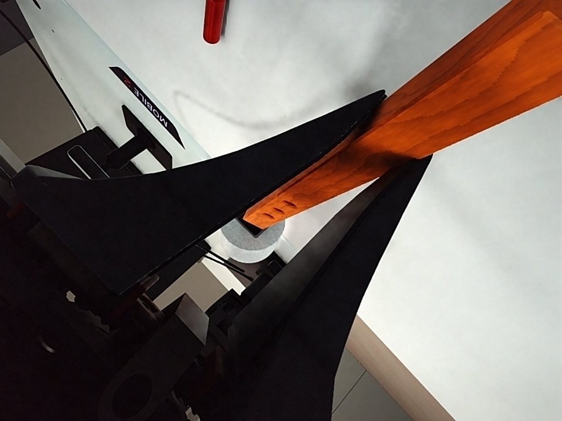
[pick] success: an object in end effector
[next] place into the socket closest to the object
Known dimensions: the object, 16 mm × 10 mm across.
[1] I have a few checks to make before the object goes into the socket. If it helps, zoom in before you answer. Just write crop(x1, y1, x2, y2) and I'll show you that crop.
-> crop(200, 160, 300, 260)
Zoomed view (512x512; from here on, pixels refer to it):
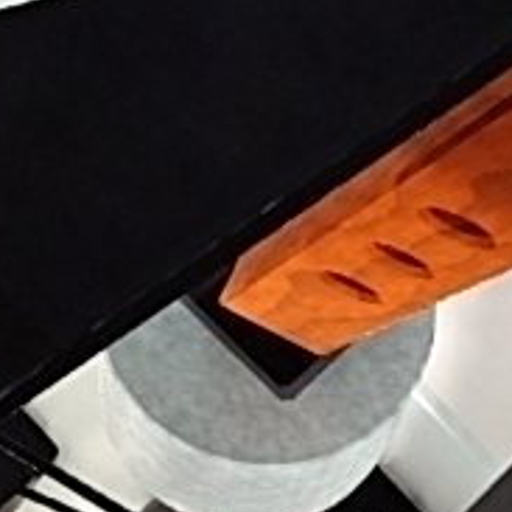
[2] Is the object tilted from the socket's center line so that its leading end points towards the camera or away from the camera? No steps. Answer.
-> away
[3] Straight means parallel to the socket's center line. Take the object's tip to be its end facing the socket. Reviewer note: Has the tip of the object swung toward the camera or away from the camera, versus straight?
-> The tip has swung 8.8° away from the camera.
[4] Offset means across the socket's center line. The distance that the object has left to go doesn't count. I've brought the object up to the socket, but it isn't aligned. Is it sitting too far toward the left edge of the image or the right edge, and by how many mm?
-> The right edge, 2.2 mm
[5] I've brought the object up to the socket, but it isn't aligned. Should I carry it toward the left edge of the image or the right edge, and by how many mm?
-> The left edge, 2.2 mm
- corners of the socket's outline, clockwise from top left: (174, 283), (253, 212), (360, 317), (283, 390)
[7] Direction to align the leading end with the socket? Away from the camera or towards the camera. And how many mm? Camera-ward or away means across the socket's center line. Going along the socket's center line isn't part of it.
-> away, 2.0 mm
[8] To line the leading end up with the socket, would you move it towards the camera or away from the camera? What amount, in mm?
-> away, 2.0 mm
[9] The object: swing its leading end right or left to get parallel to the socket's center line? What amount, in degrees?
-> right, 10.3 degrees
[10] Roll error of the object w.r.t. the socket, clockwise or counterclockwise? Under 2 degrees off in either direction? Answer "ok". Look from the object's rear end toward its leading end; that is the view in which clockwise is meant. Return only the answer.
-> counterclockwise
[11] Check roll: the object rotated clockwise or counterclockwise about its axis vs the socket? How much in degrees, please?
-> counterclockwise, 21.5 degrees
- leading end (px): (285, 298)
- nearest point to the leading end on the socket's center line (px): (272, 280)
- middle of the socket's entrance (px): (268, 300)
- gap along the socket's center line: 8.3 mm
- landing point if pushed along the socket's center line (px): (280, 317)
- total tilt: 13.5 degrees
